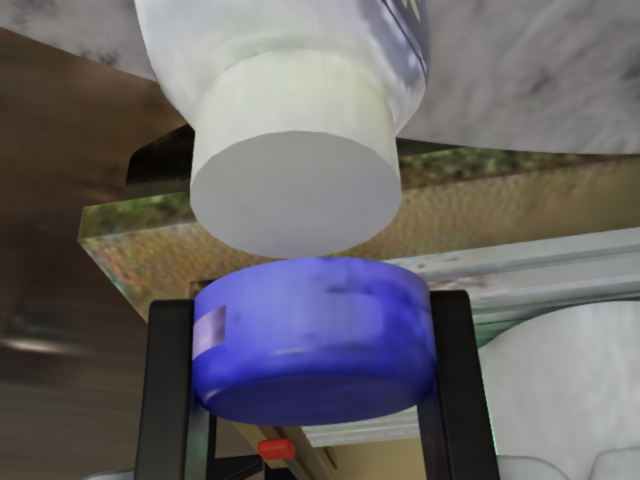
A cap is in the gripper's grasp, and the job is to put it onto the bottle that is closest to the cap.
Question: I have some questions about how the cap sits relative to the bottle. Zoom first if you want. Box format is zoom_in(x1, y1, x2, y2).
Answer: zoom_in(90, 80, 480, 470)
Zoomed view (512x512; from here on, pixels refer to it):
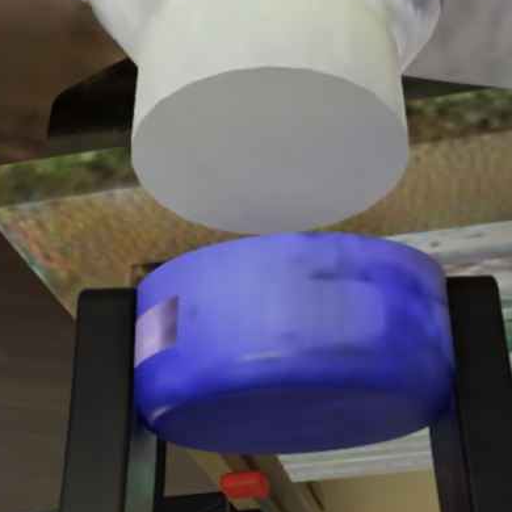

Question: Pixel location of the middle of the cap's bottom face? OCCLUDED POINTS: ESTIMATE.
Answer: (291, 292)

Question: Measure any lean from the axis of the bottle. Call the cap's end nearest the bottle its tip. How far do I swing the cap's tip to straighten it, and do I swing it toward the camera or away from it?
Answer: 8°, away from the camera

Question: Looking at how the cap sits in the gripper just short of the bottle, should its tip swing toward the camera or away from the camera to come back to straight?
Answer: Its tip should swing 8° away from the camera.

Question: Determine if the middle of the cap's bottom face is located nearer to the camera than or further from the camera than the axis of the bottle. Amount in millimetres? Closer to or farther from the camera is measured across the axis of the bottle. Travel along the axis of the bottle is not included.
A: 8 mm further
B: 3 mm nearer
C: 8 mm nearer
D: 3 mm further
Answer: A

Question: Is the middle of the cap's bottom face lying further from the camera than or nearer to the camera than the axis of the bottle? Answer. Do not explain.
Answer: Further

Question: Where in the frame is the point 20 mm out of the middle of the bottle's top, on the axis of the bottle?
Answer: (274, 295)

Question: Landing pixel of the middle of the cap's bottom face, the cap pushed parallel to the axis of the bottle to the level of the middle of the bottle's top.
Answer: (287, 197)

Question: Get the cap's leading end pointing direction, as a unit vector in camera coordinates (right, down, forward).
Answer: [-0.05, -0.89, 0.45]

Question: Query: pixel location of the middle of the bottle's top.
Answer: (271, 161)

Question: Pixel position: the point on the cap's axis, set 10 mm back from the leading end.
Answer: (295, 366)

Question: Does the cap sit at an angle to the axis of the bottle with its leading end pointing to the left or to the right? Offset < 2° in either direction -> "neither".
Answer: neither

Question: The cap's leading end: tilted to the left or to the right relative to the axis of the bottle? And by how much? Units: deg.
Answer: Left, 1°

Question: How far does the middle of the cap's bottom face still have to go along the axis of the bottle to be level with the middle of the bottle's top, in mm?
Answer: 15 mm

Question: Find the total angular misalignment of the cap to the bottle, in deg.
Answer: 8°
